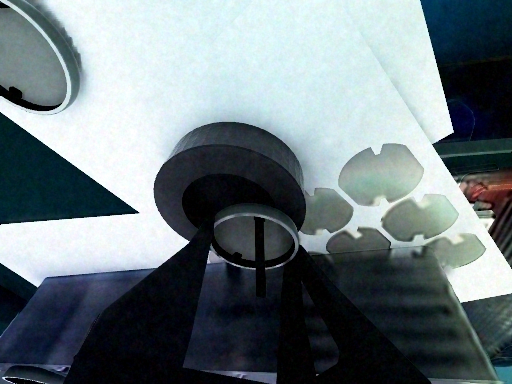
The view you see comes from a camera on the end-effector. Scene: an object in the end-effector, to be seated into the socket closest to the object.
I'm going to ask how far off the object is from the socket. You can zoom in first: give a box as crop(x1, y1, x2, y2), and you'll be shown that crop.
crop(170, 114, 440, 384)
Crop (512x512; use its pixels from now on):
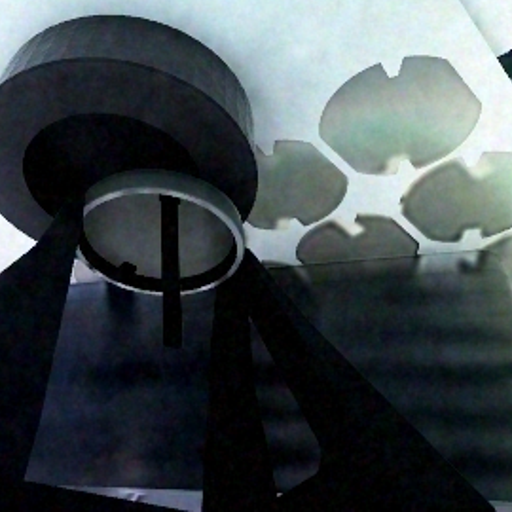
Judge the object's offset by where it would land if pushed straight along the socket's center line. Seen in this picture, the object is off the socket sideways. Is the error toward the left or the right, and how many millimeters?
Toward the right, 15 mm
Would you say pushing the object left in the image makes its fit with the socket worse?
No
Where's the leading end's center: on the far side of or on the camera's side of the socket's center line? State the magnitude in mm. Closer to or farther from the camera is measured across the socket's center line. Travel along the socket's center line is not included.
Far side, 9 mm
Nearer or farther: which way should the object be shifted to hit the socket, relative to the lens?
Nearer
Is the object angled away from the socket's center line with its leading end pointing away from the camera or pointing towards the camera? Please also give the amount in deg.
0 deg
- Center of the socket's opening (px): [111, 185]
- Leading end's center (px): [159, 222]
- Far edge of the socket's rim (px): [104, 239]
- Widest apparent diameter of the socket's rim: 182 px
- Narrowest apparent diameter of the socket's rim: 124 px
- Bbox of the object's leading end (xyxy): [80, 165, 239, 268]
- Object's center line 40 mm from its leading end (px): [141, 361]
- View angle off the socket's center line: 47 deg
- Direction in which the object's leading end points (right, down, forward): [0.10, -0.66, 0.74]
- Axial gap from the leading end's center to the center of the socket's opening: 3 mm
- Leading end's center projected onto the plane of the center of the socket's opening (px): [160, 215]
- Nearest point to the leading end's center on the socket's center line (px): [110, 192]
